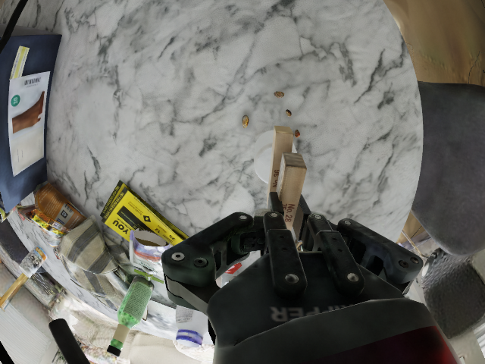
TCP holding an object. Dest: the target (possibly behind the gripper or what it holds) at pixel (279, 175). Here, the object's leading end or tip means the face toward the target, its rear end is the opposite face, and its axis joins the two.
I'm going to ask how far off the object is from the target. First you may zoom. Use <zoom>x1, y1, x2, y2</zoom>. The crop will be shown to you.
<zoom>180, 80, 380, 280</zoom>
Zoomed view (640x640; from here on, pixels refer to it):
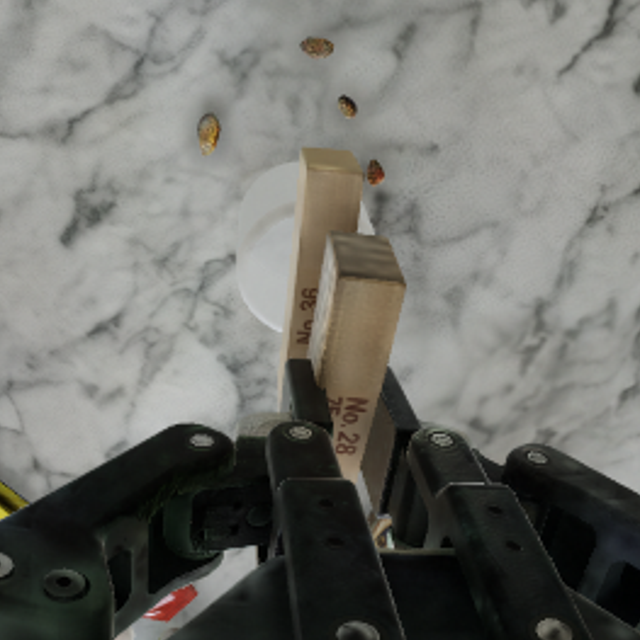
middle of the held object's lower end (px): (332, 366)
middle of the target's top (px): (319, 307)
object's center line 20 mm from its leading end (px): (339, 413)
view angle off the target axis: 26 degrees
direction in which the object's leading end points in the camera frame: [0.08, -0.51, 0.86]
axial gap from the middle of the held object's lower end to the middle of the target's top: 12 mm
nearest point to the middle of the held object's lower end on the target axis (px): (323, 328)
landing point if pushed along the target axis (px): (329, 343)
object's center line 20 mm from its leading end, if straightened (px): (340, 410)

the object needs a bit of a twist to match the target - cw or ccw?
ccw

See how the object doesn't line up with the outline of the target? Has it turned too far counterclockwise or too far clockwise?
clockwise

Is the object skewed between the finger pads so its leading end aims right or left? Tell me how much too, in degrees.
right, 2 degrees

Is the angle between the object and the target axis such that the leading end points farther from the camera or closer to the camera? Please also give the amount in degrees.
closer, 3 degrees

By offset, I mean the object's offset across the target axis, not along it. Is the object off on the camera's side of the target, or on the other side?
the other side

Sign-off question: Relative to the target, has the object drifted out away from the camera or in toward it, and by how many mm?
Out away from the camera, 11 mm
